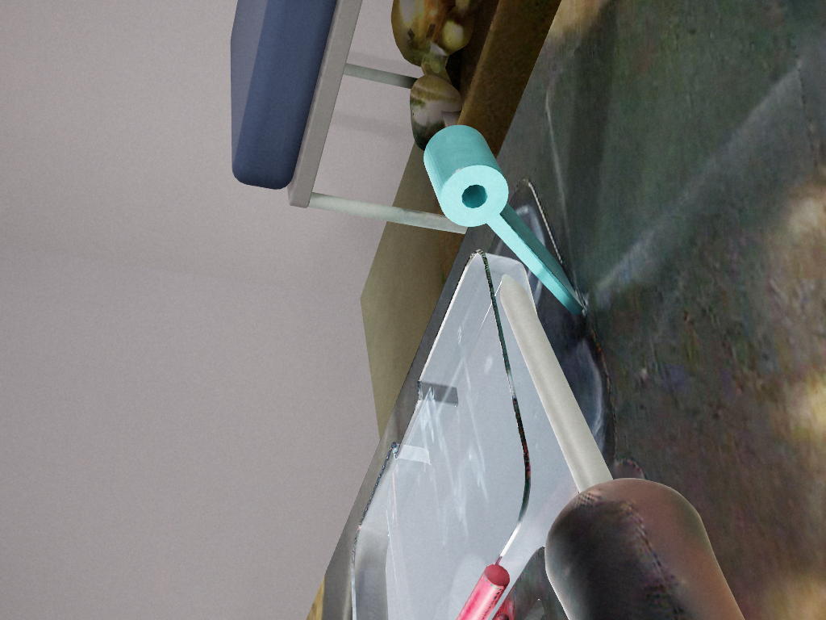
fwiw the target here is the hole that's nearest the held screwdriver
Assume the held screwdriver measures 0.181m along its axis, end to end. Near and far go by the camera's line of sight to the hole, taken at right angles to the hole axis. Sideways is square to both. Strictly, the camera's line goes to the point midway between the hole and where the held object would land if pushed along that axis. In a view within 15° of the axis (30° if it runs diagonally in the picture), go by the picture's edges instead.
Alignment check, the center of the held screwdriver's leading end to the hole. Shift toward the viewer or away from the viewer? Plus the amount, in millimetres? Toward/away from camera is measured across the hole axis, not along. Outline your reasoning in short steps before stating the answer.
Leading end at [505, 277], hole at [474, 196]
Gap along the axis ≈ 40.7 mm
Pushed straight in, it lands at [465, 187]
Its miss has a component of 11.8 px toward the viewer
Scale that way ≈ 3.47 px/mm
Offset = 11.8 / 3.47 = 3.4 mm
Answer: away, 3.4 mm
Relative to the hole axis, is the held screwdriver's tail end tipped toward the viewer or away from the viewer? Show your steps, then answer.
If it were straight, the held screwdriver would be seen about 36° from end-on
It's seen about 31° from end-on
Its tail end leans 36 - 31 = 5° toward the viewer, so its leading end points away from the viewer
Answer: toward
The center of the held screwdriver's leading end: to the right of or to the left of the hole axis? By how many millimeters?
left, 1.1 mm
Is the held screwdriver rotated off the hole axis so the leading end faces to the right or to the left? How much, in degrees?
right, 1 degree
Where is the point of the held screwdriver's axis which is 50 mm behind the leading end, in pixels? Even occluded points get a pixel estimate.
[564, 418]
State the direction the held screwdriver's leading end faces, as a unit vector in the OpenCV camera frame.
[-0.12, -0.51, 0.85]
